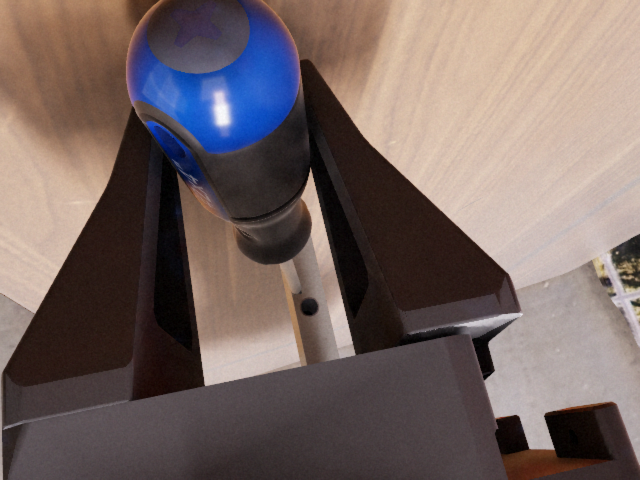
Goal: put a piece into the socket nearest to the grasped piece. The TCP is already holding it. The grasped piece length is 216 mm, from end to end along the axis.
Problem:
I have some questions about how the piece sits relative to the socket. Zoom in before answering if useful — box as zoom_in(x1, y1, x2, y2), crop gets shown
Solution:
zoom_in(230, 250, 330, 350)
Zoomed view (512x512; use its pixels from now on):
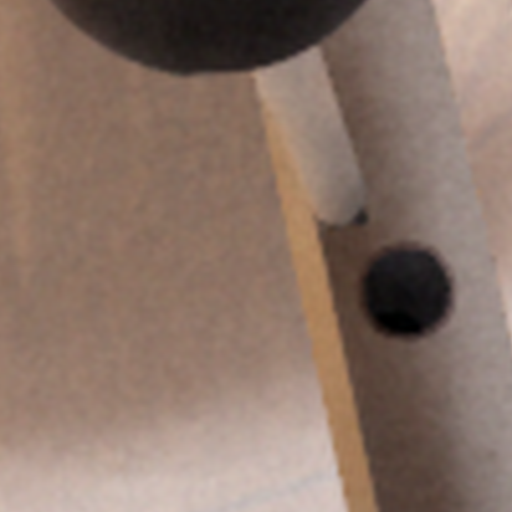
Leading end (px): (345, 217)
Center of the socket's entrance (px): (407, 290)
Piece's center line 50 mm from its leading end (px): (301, 96)
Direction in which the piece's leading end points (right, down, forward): [0.04, 0.30, 0.95]

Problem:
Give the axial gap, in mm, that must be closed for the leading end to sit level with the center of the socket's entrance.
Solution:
Hard to tell from nearly end-on: about 0 to 21 mm. A side view would help.
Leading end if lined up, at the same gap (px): (413, 269)
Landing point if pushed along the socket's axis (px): (341, 239)

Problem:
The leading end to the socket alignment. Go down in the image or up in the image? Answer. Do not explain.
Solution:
Down

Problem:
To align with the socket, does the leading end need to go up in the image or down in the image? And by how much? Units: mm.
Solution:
Down, 5.5 mm

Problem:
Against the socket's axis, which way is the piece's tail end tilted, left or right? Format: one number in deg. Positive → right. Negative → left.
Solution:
-7

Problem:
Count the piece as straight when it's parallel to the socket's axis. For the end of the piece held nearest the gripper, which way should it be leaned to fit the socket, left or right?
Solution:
right

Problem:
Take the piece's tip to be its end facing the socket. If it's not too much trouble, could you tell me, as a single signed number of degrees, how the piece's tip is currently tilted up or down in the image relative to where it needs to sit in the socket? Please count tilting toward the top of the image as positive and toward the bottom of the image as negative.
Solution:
+2°

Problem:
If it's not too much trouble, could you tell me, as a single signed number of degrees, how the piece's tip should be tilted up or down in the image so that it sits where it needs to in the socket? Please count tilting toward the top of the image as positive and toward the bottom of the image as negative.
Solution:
-2°
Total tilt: 7°
